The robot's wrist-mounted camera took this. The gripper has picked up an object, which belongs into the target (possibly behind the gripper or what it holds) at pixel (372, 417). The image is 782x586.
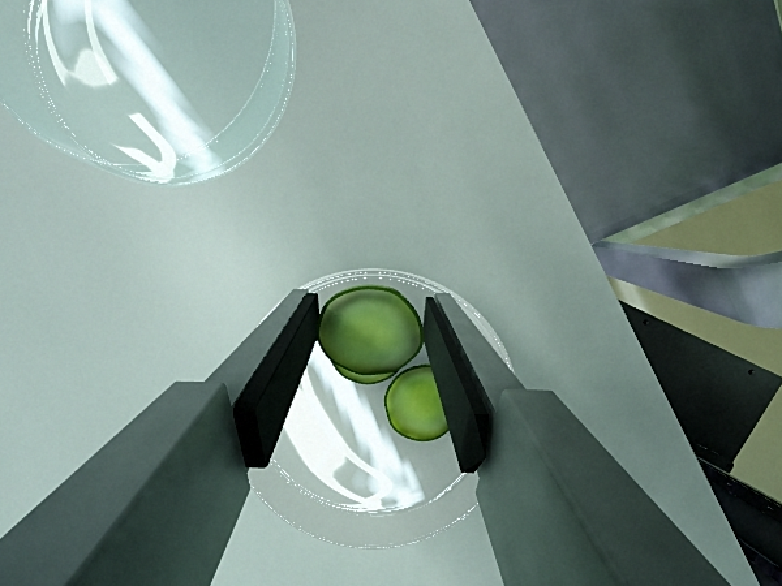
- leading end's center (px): (372, 328)
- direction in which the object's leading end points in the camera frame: [0.01, -0.49, 0.87]
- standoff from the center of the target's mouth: 14.0 mm
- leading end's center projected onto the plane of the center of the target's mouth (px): (372, 322)
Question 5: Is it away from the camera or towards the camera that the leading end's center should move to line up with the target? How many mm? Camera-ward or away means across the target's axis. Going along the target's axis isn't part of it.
34.5 mm away
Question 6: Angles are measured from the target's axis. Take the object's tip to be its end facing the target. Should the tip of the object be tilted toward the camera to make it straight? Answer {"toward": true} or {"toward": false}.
{"toward": false}
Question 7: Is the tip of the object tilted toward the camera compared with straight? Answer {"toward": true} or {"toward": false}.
{"toward": true}
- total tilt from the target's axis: 23°
